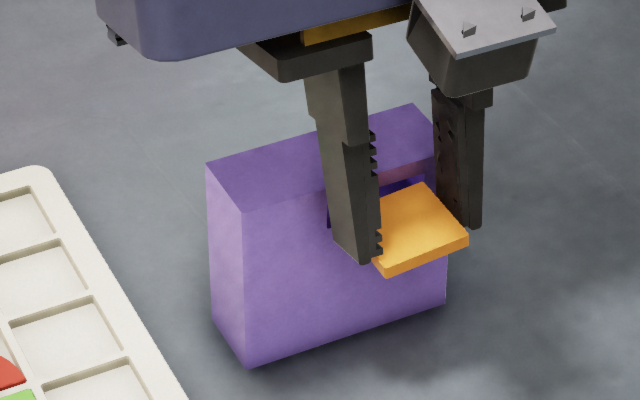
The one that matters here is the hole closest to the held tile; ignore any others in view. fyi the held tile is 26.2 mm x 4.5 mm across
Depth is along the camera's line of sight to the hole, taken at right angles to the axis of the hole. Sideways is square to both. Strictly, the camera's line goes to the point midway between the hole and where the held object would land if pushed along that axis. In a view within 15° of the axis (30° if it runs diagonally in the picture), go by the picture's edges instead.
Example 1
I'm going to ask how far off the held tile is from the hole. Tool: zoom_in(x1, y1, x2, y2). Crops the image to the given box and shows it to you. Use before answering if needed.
zoom_in(270, 120, 460, 310)
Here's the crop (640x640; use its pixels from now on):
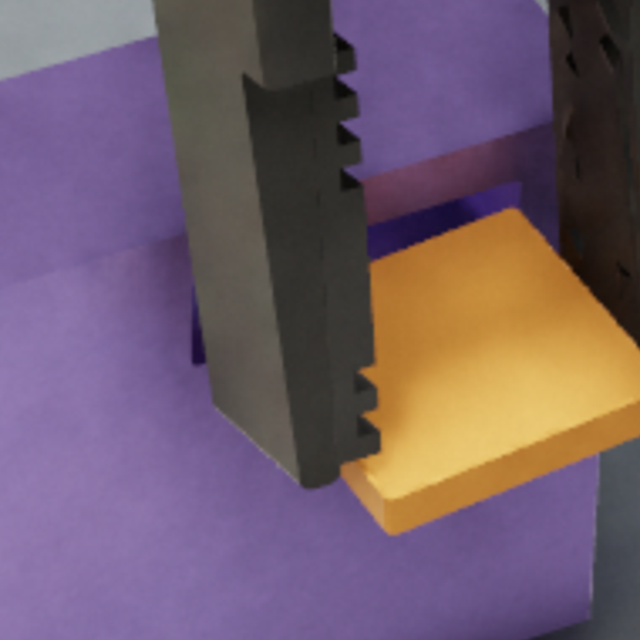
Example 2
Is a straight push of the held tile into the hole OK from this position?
No. Twist the held tile 5° clockwise, as seen from its back end. Then push it straight in.
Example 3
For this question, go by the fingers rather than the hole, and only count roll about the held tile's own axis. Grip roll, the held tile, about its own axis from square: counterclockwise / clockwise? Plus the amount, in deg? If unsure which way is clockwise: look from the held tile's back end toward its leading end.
6° counterclockwise
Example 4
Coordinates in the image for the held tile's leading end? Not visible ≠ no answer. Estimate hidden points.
(379, 277)
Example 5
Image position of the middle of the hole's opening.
(356, 273)
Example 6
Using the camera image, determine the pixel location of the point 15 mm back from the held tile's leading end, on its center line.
(465, 381)
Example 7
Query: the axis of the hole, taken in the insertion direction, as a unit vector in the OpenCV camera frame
[-0.44, -0.56, 0.70]
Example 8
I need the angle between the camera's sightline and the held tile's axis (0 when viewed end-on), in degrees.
47
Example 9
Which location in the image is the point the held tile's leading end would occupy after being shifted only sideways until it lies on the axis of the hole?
(375, 295)
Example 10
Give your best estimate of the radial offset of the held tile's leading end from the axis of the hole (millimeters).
1.8
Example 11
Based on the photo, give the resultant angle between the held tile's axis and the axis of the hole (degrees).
1
